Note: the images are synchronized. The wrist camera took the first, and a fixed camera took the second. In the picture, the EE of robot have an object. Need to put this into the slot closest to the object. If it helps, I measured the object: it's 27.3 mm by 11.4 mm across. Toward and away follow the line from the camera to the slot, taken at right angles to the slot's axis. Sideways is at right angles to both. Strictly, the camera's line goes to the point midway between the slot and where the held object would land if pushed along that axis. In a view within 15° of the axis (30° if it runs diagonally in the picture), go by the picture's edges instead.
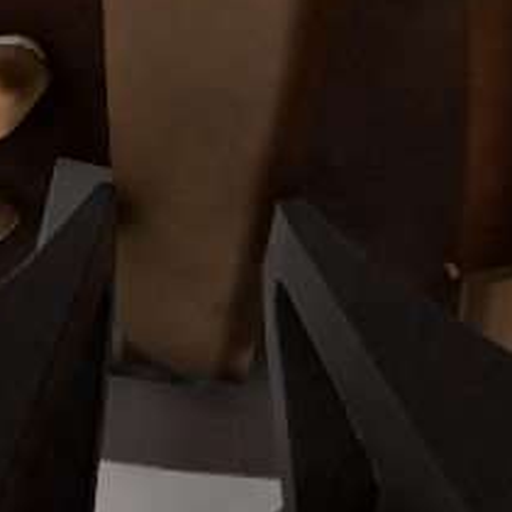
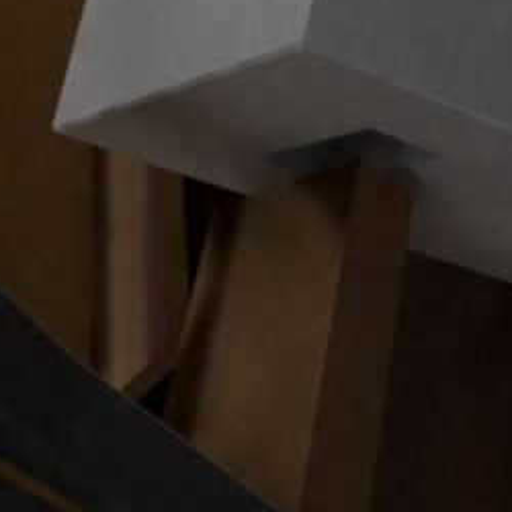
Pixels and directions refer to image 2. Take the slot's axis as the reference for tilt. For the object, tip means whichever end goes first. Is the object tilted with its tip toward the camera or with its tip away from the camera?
It's tilted 17° with its tip away from the camera.

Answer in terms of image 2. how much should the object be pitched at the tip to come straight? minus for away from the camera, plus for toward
+17°

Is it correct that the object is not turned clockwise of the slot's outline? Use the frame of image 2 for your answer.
No

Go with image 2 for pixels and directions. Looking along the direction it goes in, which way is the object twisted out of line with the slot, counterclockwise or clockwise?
It's twisted 11° clockwise out of line.

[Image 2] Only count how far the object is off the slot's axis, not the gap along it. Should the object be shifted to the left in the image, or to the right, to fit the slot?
It should be shifted to the right.

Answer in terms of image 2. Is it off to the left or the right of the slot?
left

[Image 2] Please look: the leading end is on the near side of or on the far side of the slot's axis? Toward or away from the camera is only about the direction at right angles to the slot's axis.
Far side

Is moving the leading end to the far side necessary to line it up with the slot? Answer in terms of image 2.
No

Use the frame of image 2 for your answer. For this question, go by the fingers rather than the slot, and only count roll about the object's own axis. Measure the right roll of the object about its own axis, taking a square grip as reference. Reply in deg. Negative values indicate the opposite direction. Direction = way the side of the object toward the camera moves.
12
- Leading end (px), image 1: (188, 352)
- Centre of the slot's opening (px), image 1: (158, 360)
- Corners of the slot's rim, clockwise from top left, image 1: (100, 328), (215, 348), (217, 390), (96, 372)
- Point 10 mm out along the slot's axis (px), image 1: (170, 337)
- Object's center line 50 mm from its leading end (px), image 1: (201, 225)
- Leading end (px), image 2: (311, 202)
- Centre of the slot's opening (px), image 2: (346, 157)
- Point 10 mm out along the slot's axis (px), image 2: (333, 227)
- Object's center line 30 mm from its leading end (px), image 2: (272, 406)
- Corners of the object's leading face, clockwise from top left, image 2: (212, 208), (360, 155), (413, 197), (267, 245)
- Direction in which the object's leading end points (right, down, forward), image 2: [0.09, -0.78, 0.62]
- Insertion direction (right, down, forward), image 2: [0.14, -0.92, 0.37]
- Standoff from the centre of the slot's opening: 6.1 mm
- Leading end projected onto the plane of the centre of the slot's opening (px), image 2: (319, 160)
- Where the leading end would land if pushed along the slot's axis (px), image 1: (181, 366)

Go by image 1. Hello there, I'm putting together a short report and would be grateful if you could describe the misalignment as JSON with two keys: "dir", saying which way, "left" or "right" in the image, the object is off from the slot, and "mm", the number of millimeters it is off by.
{"dir": "right", "mm": 5.3}

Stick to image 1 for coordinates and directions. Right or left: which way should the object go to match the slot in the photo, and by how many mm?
Left, 5.3 mm
